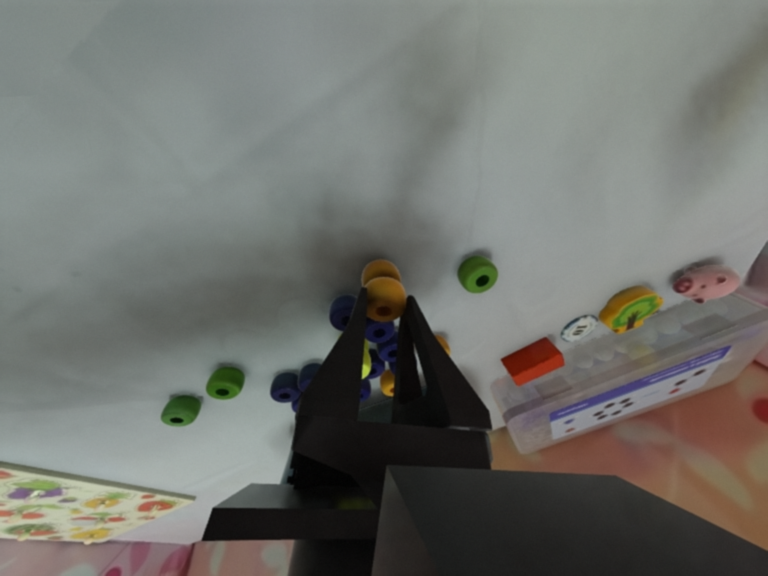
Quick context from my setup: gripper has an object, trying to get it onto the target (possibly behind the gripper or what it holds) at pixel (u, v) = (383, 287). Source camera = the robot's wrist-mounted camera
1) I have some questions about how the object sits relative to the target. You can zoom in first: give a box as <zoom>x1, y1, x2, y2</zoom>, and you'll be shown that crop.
<zoom>330, 230, 430, 330</zoom>
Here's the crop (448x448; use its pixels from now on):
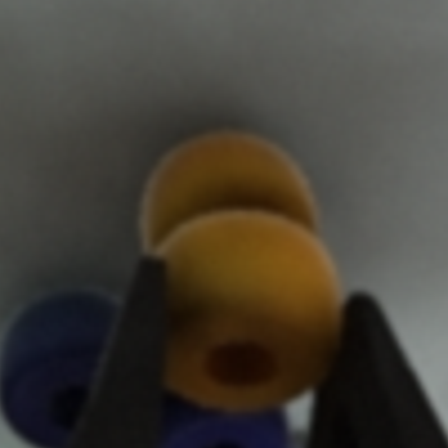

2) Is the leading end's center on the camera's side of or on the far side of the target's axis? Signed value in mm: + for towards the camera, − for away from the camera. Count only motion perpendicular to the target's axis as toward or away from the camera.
4.4

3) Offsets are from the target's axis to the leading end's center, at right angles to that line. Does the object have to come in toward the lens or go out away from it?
out

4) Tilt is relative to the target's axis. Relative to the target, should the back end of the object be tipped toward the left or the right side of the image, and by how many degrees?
Toward the right side, 11.8 degrees

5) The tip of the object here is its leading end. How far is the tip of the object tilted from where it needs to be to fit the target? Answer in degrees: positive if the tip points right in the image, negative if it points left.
+11.8°

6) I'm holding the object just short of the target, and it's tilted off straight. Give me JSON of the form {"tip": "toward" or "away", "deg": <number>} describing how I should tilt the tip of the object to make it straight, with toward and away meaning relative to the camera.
{"tip": "away", "deg": 10.6}

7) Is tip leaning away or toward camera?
toward

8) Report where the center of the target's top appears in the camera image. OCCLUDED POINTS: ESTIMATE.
(237, 256)

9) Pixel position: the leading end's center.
(242, 264)

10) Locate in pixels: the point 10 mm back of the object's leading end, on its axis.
(241, 316)

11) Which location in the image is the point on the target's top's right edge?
(314, 235)

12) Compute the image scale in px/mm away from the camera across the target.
5.1

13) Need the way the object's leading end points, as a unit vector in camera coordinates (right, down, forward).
[0.01, -0.75, 0.66]

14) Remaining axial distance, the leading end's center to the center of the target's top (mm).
8.3 mm

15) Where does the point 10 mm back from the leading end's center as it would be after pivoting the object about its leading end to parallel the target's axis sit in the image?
(253, 305)

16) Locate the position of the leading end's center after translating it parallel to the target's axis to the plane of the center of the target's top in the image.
(233, 233)
